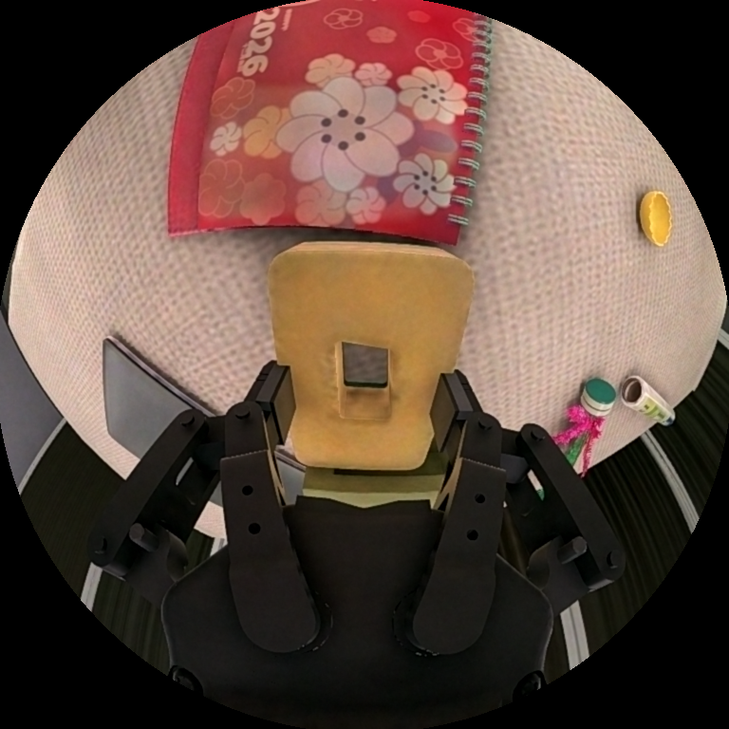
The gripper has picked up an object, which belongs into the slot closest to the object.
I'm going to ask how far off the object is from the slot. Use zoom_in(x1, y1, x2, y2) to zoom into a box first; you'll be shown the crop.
zoom_in(200, 210, 530, 540)
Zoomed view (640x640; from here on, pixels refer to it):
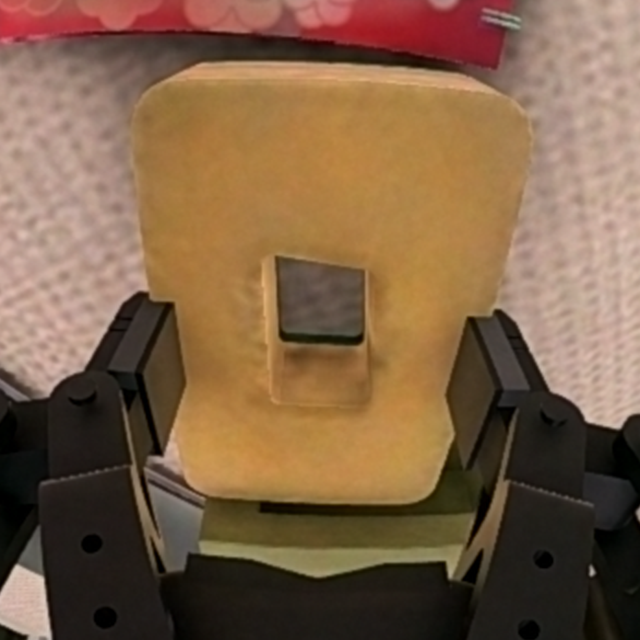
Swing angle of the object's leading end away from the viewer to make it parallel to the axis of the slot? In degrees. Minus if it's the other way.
0
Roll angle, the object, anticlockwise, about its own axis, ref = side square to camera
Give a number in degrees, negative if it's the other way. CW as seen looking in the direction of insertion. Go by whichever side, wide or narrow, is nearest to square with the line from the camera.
+1
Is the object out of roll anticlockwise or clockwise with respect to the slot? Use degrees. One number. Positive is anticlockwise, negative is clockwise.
-1
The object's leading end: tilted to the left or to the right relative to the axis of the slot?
right
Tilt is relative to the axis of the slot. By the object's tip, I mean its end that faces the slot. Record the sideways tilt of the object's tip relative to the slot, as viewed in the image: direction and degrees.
Right, 2°
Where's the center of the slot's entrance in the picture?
[377, 474]
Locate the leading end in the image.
[309, 466]
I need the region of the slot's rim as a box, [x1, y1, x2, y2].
[255, 433, 498, 512]
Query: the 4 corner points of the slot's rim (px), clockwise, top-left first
[262, 433], [476, 437], [498, 511], [255, 512]
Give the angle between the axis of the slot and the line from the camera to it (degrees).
37
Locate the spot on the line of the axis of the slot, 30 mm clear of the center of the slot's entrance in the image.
[395, 409]
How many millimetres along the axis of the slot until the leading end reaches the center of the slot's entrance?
1.0 mm
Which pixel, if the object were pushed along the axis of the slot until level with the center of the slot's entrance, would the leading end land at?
[309, 468]
